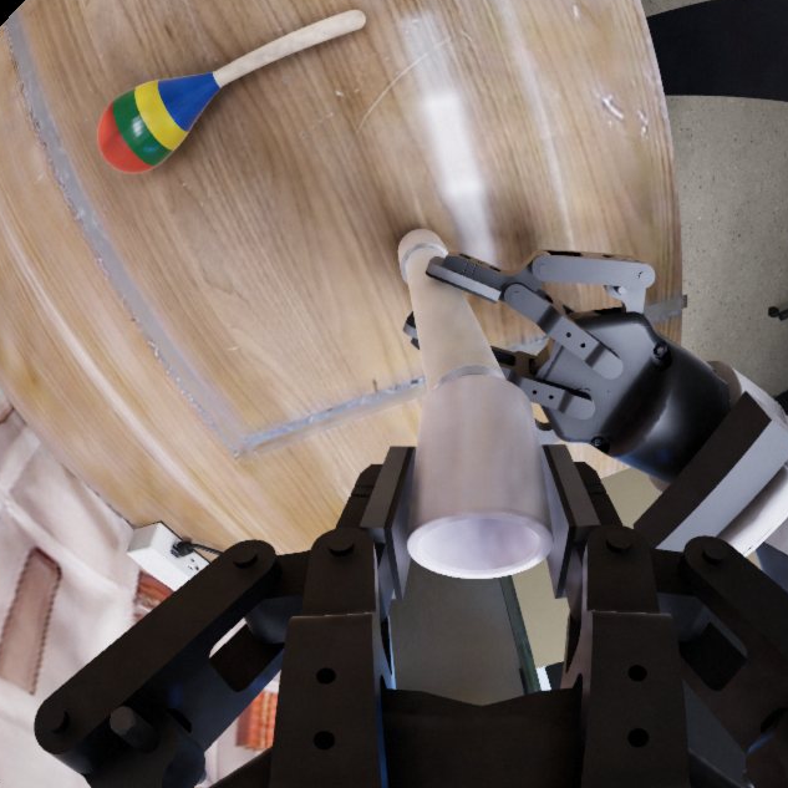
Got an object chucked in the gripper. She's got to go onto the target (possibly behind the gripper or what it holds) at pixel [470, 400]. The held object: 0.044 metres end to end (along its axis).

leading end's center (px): [476, 418]
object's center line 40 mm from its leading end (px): [479, 536]
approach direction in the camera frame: [-0.13, -0.61, 0.78]
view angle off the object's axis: 44°
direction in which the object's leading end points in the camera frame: [0.04, -0.68, 0.73]
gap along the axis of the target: 13 mm
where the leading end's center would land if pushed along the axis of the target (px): [469, 393]

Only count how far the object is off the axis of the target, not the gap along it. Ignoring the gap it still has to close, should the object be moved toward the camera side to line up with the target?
No

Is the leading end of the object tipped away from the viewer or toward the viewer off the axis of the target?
toward

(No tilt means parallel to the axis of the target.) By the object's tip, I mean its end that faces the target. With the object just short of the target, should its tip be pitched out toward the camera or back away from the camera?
Back away from the camera
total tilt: 11°
